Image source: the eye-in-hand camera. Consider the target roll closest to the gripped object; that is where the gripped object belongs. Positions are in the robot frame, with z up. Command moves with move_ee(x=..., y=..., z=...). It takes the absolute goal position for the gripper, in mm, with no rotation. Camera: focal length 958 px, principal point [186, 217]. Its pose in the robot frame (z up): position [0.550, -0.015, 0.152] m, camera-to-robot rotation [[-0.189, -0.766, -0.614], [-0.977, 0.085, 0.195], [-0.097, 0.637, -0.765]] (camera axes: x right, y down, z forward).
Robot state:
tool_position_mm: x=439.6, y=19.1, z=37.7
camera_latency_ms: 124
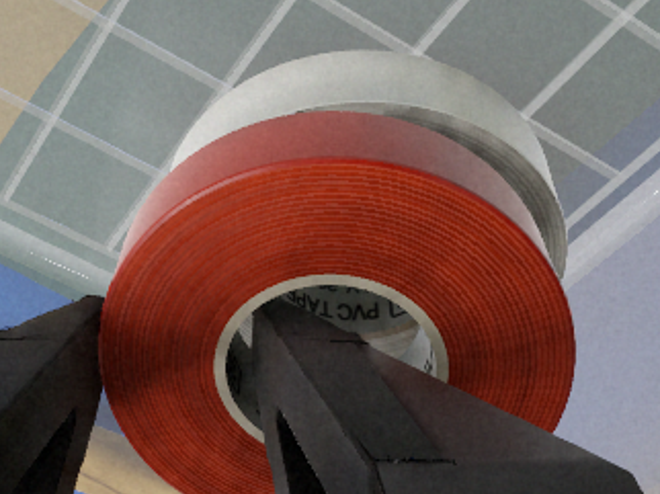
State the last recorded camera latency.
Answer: 124 ms

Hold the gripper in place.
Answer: move_ee(x=439.6, y=19.1, z=37.7)

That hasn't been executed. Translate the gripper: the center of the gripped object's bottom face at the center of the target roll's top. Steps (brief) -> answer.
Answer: Now at x=439.6, y=19.1, z=37.7
Move by x=-3.8, y=-5.0, z=-12.3
x: 439.6 - 3.8 = 435.8
y: 19.1 - 5.0 = 14.1
z: 37.7 - 12.3 = 25.4
Answer: move_ee(x=435.8, y=14.1, z=25.4)
